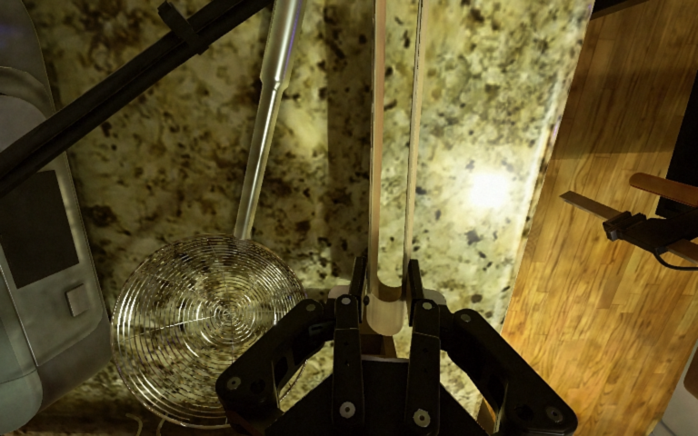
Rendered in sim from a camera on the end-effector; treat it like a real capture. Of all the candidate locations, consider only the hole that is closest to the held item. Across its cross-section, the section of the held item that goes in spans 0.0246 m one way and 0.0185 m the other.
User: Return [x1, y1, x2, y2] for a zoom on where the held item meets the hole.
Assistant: [290, 180, 500, 390]
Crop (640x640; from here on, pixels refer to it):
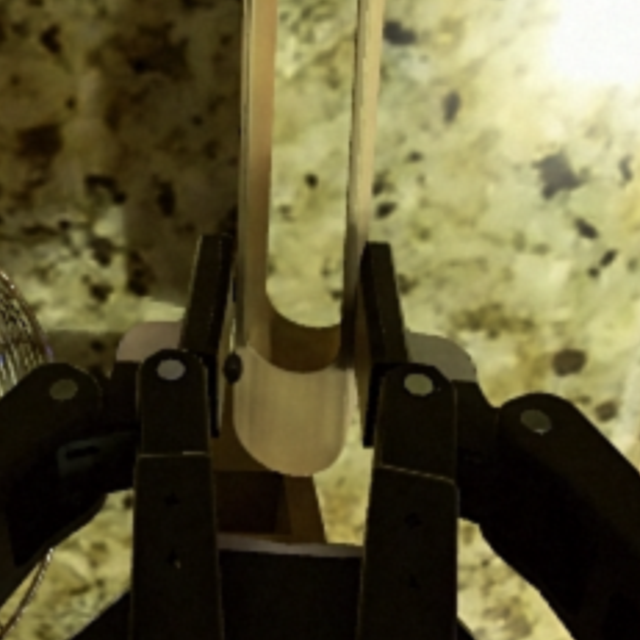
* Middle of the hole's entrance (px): [231, 500]
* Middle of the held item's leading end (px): [294, 448]
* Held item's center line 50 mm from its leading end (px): [303, 250]
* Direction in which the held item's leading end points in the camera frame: [0.00, 0.94, 0.34]
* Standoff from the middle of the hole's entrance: 13.3 mm
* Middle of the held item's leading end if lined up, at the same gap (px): [236, 453]
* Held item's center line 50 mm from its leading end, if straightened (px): [319, 252]
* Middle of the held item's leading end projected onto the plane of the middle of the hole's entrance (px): [289, 495]

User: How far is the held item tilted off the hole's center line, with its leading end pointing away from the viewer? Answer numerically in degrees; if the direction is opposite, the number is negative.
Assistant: 0

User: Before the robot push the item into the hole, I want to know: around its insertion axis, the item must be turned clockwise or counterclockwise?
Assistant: Counterclockwise

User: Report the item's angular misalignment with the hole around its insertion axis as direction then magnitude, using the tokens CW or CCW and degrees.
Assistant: CW 20

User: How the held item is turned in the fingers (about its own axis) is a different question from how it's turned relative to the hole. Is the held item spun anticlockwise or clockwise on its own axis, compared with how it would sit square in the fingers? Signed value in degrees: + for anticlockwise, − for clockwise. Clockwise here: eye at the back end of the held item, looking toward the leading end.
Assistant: -12

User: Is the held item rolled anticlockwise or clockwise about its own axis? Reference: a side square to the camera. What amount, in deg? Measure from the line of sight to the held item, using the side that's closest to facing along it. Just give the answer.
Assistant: Clockwise, 11°

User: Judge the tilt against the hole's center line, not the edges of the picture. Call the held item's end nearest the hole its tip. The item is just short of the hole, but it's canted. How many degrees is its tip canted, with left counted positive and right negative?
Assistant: -4°

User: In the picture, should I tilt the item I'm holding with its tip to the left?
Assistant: Yes

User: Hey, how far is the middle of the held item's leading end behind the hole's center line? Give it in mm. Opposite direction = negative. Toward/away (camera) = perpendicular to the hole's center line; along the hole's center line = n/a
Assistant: +4.6

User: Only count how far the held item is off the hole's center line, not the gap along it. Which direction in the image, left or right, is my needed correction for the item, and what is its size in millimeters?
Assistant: Left, 12.9 mm

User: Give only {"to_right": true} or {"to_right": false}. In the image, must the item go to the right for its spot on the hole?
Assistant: {"to_right": false}
